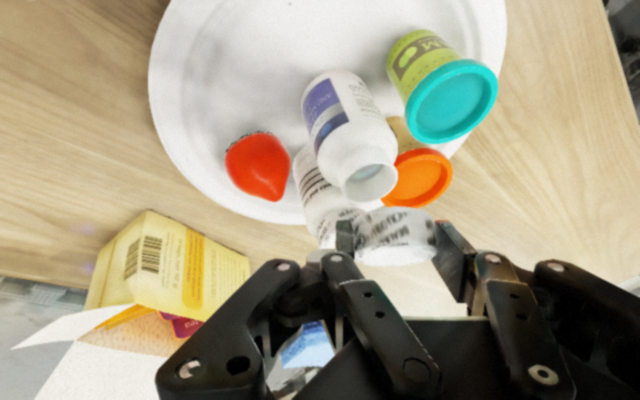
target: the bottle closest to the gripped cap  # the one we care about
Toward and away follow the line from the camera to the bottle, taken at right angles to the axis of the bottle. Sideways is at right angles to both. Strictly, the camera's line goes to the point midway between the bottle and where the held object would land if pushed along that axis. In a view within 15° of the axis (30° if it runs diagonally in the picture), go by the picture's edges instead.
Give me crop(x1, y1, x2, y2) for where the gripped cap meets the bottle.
crop(300, 130, 460, 290)
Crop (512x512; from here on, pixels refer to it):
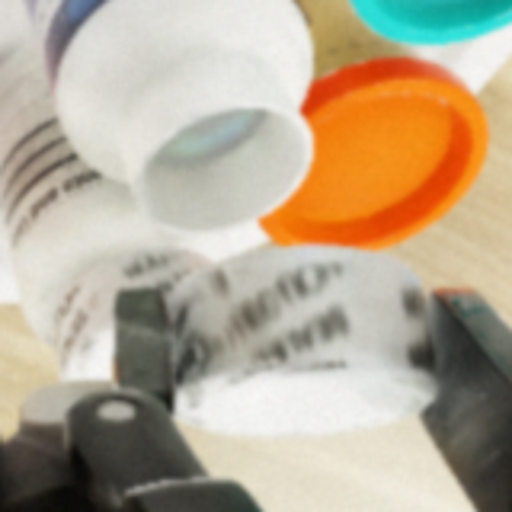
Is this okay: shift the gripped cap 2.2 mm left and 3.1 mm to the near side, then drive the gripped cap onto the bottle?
No. Tilt the gripped cap's tail end 17° right and 12° to the near side, pivoting on its leading end. Then make that move, and guide it straight on.
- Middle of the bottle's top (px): (224, 173)
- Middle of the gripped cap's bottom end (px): (291, 292)
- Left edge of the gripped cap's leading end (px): (169, 306)
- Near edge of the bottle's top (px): (197, 113)
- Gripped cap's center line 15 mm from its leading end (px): (300, 388)
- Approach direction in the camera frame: [-0.21, -0.73, 0.65]
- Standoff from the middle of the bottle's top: 24.4 mm
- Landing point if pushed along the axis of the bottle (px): (241, 179)
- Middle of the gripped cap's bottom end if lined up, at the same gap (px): (273, 287)
